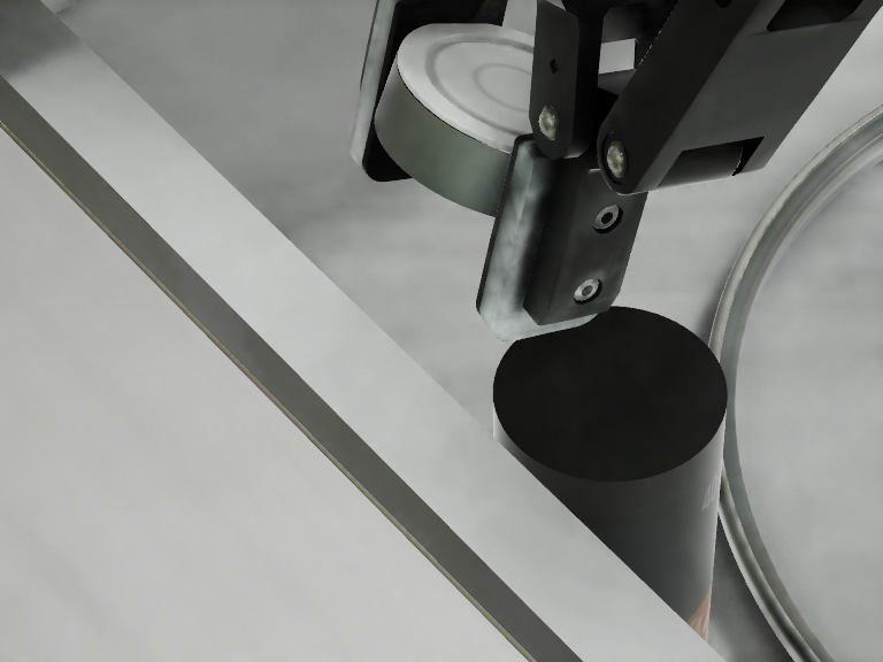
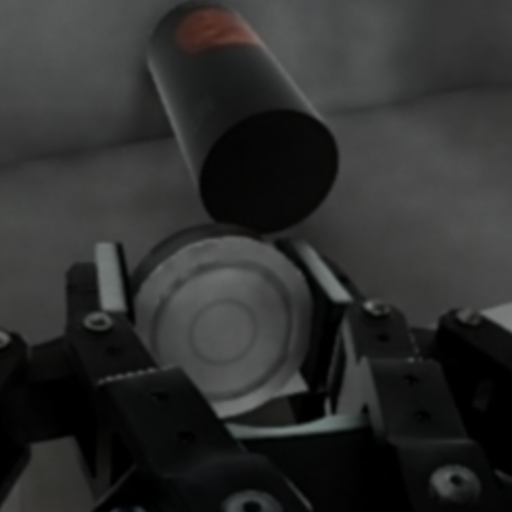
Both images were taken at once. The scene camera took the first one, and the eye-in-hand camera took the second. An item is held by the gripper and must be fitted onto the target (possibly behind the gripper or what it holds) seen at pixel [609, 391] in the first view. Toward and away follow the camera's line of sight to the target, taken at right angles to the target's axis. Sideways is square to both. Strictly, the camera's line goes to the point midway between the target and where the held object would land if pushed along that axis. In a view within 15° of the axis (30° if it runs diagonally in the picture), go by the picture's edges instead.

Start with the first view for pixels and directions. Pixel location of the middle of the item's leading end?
(491, 152)
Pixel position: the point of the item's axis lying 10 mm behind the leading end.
(510, 102)
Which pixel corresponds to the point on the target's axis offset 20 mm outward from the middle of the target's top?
(612, 311)
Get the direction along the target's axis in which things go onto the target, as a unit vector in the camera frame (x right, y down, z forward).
[0.02, 0.68, 0.74]
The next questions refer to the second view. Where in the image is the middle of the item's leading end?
(210, 311)
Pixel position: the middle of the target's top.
(270, 175)
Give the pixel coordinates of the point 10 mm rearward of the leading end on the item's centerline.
(220, 327)
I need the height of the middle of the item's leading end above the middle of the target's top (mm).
39.9 mm
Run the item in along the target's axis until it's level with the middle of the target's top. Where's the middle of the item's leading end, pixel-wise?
(178, 207)
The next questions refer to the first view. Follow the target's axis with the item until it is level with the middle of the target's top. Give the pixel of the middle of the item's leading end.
(493, 317)
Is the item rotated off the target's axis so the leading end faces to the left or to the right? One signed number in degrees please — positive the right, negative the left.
-19
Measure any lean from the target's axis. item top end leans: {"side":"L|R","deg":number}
{"side":"R","deg":19}
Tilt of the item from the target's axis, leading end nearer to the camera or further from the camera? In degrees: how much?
Nearer, 14°
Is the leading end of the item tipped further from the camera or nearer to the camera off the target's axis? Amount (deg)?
Nearer, 14°
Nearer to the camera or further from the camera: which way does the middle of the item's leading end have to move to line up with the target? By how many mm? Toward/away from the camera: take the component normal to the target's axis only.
Nearer, 16.9 mm
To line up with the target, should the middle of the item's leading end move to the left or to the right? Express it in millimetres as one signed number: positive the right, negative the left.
20.3
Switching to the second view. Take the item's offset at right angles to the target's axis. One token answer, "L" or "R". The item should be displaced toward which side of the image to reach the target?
R
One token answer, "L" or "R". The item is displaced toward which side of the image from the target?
L
